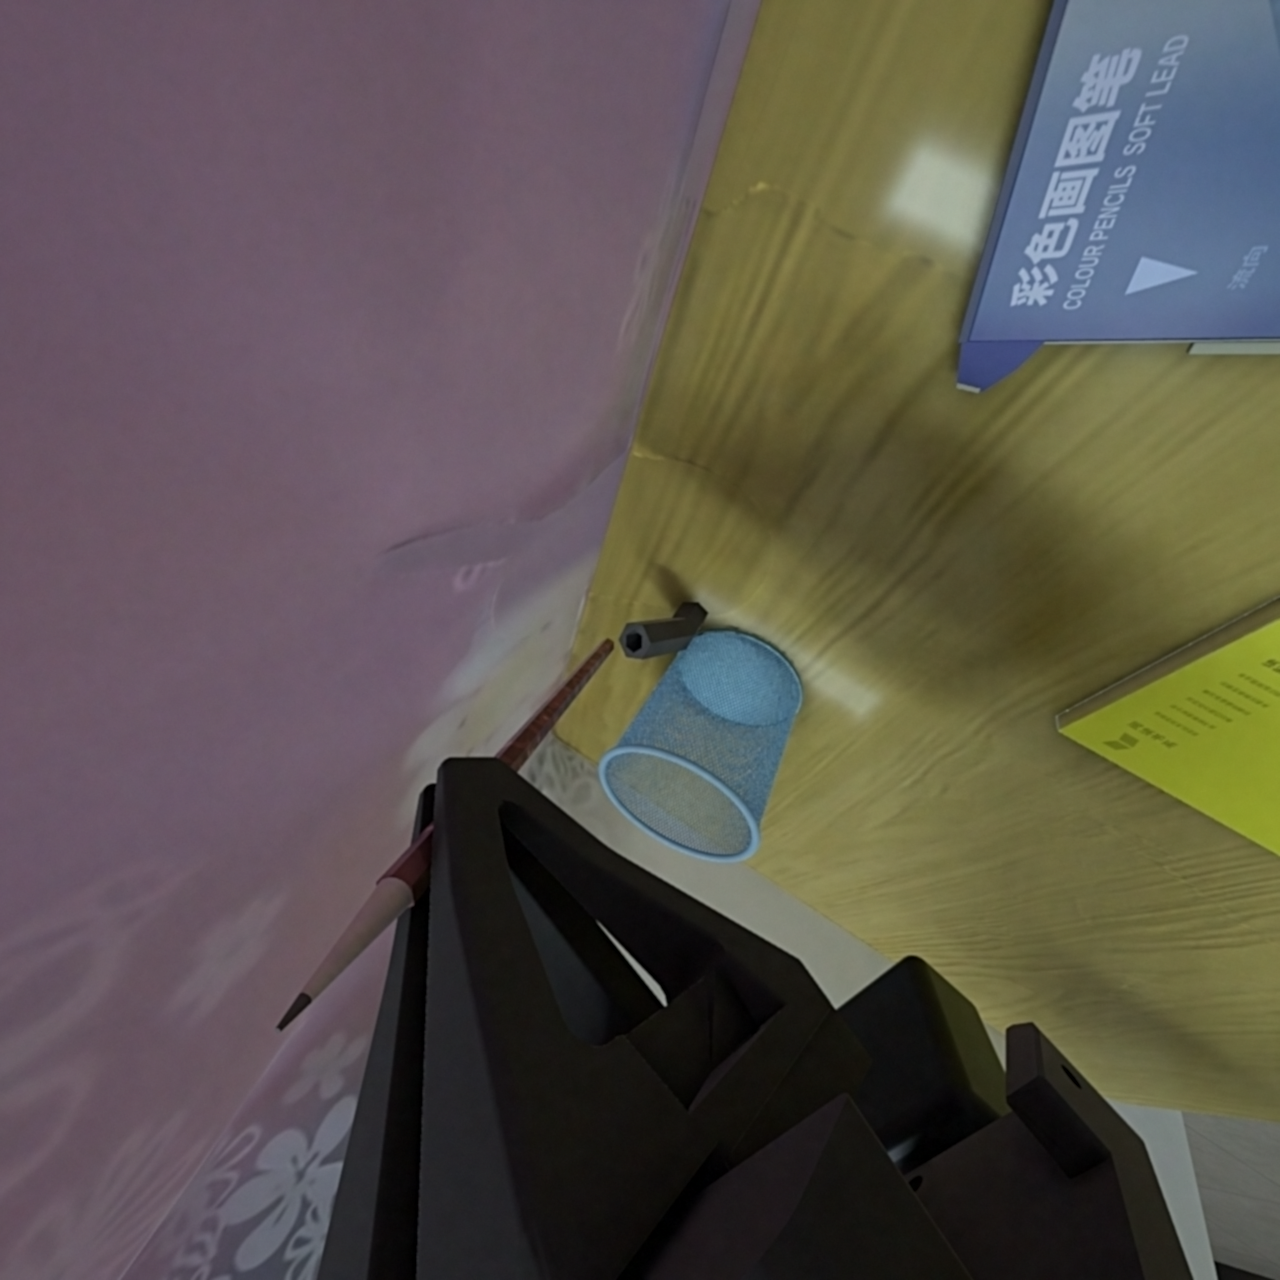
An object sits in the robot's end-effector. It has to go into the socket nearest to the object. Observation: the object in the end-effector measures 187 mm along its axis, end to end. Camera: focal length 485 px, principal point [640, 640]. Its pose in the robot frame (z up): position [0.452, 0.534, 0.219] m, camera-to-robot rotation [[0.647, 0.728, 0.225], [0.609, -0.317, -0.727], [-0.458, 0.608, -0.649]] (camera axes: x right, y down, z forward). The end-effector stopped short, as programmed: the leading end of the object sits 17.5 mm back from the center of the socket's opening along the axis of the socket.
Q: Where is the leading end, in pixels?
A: [607, 644]
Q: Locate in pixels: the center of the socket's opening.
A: [633, 641]
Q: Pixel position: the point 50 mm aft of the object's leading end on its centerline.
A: [580, 676]
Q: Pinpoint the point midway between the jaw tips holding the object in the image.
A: [459, 772]
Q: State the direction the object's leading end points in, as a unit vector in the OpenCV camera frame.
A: [0.15, -0.24, 0.96]
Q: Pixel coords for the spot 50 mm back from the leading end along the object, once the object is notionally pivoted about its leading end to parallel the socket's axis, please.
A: [528, 658]
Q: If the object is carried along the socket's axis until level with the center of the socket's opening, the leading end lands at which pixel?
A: [629, 641]
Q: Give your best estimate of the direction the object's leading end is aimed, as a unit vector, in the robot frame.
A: [0.14, -0.53, -0.83]
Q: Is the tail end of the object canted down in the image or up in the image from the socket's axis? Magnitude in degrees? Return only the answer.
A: Down, 12°
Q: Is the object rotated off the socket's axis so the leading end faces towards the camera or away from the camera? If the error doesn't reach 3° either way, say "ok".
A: Away
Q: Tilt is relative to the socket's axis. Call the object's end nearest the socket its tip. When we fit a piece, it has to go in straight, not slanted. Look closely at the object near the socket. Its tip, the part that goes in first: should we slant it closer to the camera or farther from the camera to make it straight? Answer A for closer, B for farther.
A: A
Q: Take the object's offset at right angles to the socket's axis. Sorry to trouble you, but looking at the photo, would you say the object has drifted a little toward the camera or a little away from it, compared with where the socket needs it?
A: away
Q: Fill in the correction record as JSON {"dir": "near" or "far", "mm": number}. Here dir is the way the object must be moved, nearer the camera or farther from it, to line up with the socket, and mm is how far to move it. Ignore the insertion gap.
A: {"dir": "near", "mm": 2.7}
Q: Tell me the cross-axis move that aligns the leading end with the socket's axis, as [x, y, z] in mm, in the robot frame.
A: [1.1, 2.5, 0.1]
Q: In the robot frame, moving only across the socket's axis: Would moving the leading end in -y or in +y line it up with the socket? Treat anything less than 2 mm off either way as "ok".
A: +y
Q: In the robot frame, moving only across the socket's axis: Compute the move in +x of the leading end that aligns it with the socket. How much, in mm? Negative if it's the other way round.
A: 1.1
